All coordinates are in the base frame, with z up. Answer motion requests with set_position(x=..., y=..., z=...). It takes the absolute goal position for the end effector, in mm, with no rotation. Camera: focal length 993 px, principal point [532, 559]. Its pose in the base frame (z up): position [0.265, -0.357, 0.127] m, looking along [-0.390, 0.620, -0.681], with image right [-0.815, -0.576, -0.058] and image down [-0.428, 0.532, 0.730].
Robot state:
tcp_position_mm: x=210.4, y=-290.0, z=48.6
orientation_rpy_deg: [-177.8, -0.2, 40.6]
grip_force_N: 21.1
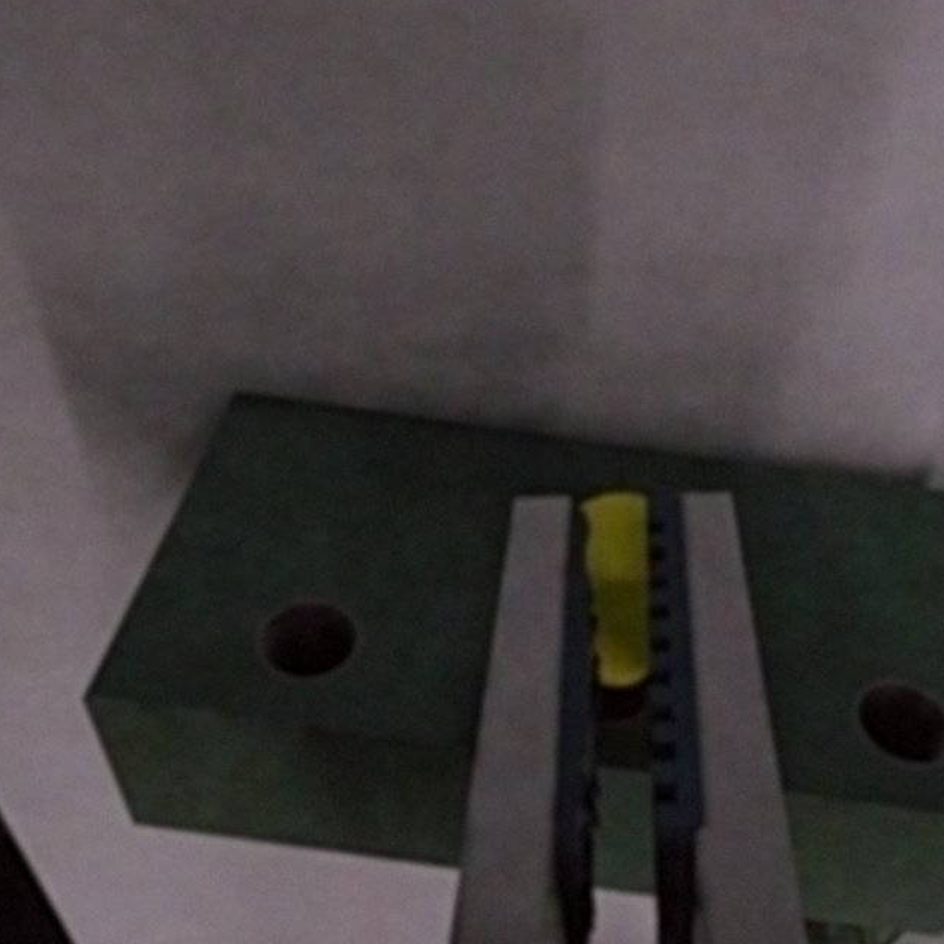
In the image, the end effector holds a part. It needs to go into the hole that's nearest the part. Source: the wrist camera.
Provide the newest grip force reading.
21.1 N
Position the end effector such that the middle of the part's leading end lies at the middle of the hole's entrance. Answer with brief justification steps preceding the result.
Now at x=210.4, y=-290.0, z=48.6
Move by x=-1.3, y=3.6, z=0.1
x: 210.4 - 1.3 = 209.1
y: -290.0 + 3.6 = -286.4
z: 48.6 + 0.1 = 48.7
Final answer: set_position(x=209.1, y=-286.4, z=48.7)
